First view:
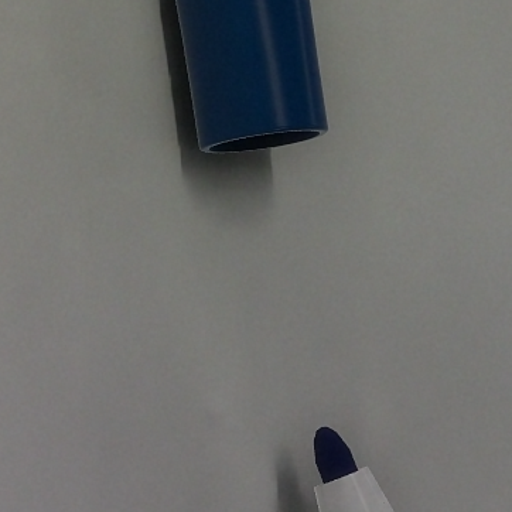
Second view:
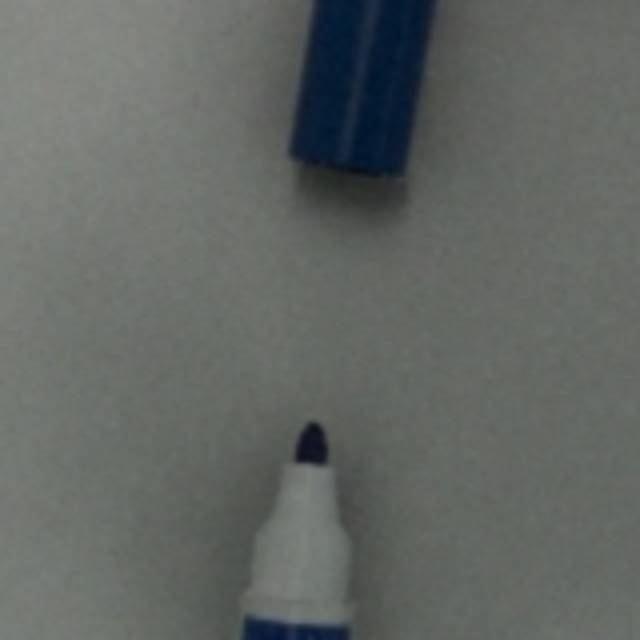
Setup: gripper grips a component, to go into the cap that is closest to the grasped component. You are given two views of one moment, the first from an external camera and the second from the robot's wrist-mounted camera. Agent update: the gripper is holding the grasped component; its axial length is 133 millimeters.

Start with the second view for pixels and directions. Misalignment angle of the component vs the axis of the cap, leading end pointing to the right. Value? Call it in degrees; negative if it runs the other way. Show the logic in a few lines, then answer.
Leading end at (314, 422)
20 mm back along its center line: (301, 567)
If it were straight, that would be at (289, 560)
The difference has a component of 12.2 px to the right
At about 7.16 px/mm, that's 12.2 / 7.16 = 1.7 mm
Its back end leans asin(1.7 / 20) = 5° that way, so its leading end points to the left
Final answer: -5
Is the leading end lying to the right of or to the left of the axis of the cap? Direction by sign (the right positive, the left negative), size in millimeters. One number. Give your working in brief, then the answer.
Leading end at (314, 422), cap at (345, 169)
Gap along the axis ≈ 34.6 mm
Pushed straight in, it lands at (359, 171)
Its miss has a component of 13.6 px to the right
Scale that way ≈ 7.52 px/mm
Offset = 13.6 / 7.52 = 1.8 mm
Final answer: 1.8
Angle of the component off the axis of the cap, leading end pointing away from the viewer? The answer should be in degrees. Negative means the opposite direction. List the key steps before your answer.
If it were straight, the component would be seen about 100° from end-on
It's seen about 86° from end-on
Its back end leans 100 - 86 = 14° toward the viewer, so its leading end points away from the viewer
Final answer: 14
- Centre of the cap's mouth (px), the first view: (264, 141)
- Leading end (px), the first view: (321, 426)
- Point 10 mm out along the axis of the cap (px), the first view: (276, 222)
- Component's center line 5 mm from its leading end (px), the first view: (337, 468)
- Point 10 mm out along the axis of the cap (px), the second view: (333, 241)
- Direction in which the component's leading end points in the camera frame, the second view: [0.09, -0.99, -0.07]
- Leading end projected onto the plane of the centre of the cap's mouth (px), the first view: (277, 140)
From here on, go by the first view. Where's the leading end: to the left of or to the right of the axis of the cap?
Right
